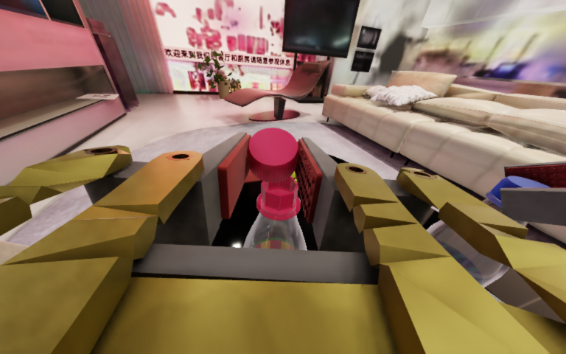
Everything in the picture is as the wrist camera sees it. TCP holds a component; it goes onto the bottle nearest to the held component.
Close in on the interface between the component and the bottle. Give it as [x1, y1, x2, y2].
[220, 120, 320, 220]
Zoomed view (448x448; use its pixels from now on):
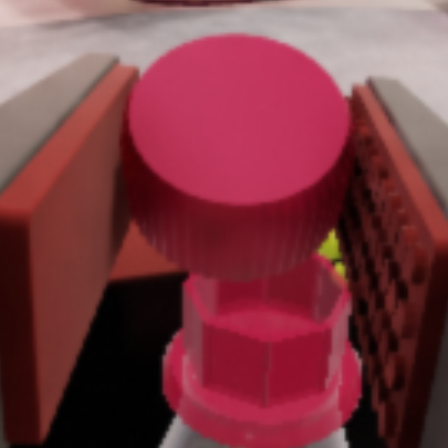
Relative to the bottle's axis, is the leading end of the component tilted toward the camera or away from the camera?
Away
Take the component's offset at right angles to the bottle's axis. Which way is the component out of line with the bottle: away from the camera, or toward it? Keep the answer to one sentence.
It is out of line away from the camera.
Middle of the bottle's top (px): (268, 286)
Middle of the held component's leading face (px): (236, 187)
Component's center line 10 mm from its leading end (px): (238, 143)
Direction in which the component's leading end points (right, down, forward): [-0.08, 0.50, 0.86]
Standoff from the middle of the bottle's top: 14 mm
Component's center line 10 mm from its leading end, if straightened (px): (238, 122)
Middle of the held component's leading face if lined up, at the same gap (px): (274, 207)
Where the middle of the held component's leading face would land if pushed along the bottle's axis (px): (233, 265)
